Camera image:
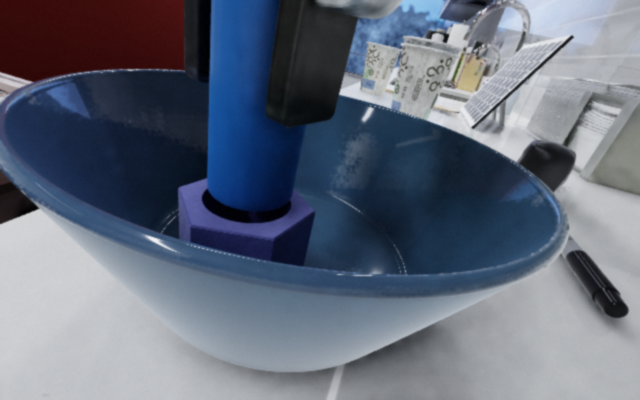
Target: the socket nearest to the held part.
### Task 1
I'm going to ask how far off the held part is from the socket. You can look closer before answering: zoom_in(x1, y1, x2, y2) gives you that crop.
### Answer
zoom_in(0, 0, 360, 360)
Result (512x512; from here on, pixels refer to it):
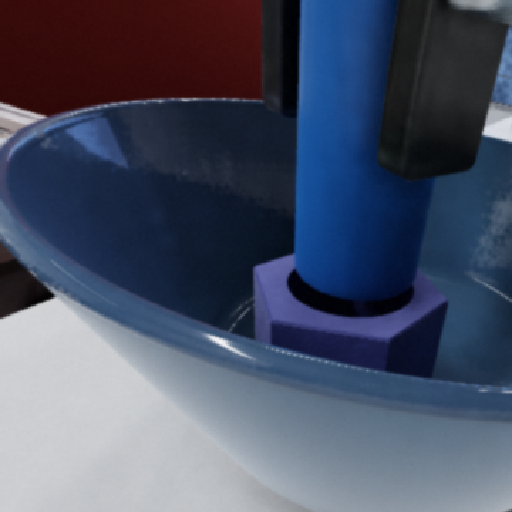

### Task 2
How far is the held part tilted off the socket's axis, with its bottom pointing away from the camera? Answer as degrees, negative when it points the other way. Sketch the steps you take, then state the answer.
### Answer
If it were straight, the held part would be seen about 63° from end-on
It's seen about 58° from end-on
Its upper end leans 63 - 58 = 5° toward the camera, so its bottom points away from the camera
Final answer: +5

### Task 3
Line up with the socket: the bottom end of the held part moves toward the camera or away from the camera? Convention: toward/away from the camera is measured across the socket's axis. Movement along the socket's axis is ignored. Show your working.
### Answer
Bottom at (357, 266), socket at (353, 283)
Gap along the axis ≈ 2.7 mm
Pushed straight in, it lands at (356, 276)
Its miss has a component of 7.4 px away from the camera
Scale that way ≈ 1.91 px/mm
Offset = 7.4 / 1.91 = 3.9 mm
Final answer: Toward

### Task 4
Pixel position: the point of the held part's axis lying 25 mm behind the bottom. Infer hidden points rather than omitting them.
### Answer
(368, 171)

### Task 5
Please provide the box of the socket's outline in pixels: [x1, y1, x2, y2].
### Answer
[287, 255, 413, 317]

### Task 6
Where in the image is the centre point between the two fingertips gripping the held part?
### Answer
(366, 138)

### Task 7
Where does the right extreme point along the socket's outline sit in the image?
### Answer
(414, 289)

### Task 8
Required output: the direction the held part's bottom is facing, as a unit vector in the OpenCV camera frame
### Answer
[-0.21, 0.82, 0.53]

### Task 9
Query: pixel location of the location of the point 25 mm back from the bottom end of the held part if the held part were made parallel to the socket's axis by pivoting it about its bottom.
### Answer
(367, 168)
